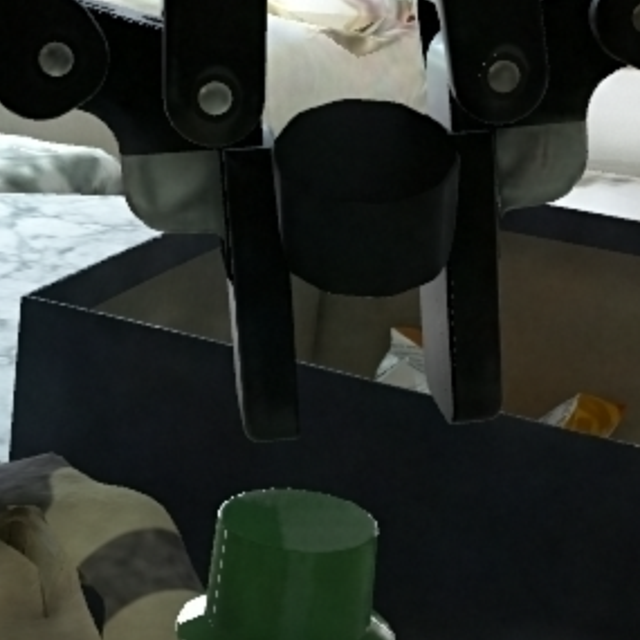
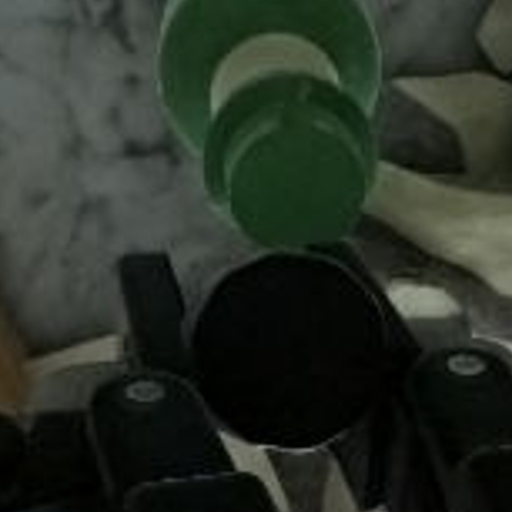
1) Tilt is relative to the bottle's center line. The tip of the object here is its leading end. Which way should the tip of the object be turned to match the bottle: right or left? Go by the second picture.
Right
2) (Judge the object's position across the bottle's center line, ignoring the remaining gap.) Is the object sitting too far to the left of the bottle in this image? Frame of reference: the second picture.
Yes
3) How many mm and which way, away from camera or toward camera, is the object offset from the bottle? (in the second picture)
8.2 mm away from the camera.
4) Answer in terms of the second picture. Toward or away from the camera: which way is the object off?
Away from the camera
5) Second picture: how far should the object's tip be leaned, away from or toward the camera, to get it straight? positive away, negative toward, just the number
-23°
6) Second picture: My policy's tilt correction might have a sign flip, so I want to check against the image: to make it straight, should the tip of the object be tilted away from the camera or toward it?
The tip should be tilted toward the camera.
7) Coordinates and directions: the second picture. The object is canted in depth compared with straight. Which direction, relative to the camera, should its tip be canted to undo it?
Toward the camera
